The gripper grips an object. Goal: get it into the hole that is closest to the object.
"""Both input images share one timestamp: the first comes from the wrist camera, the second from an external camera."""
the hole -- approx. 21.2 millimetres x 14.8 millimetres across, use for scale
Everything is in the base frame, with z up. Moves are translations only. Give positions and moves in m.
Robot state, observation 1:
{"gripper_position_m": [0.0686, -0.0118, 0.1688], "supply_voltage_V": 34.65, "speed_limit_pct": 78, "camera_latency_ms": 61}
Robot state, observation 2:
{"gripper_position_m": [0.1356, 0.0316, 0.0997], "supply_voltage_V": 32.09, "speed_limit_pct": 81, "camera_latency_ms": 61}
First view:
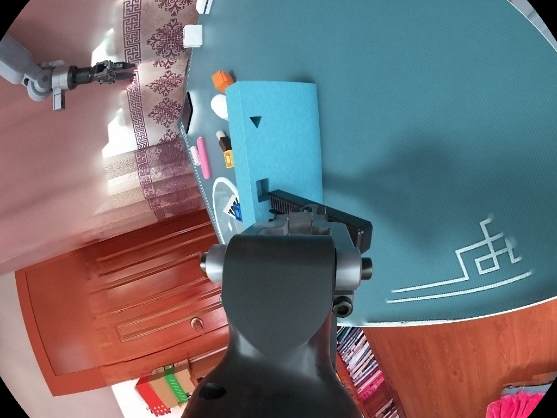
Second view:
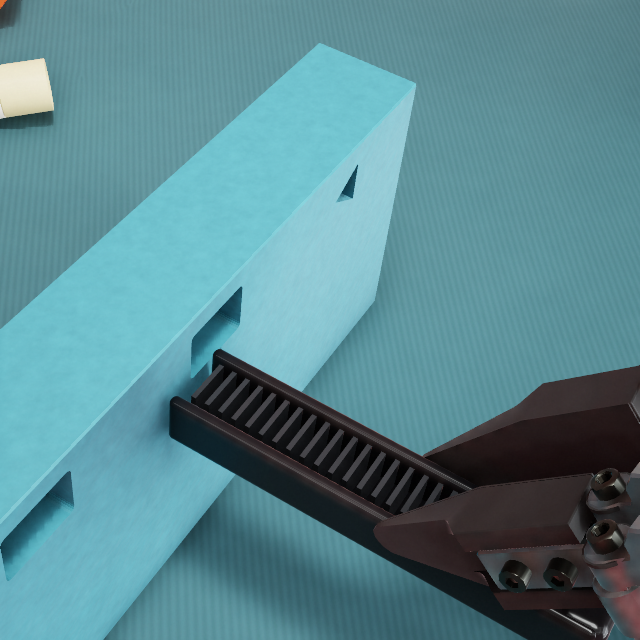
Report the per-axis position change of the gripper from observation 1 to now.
[0.0670, 0.0434, -0.0691]

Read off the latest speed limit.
81%
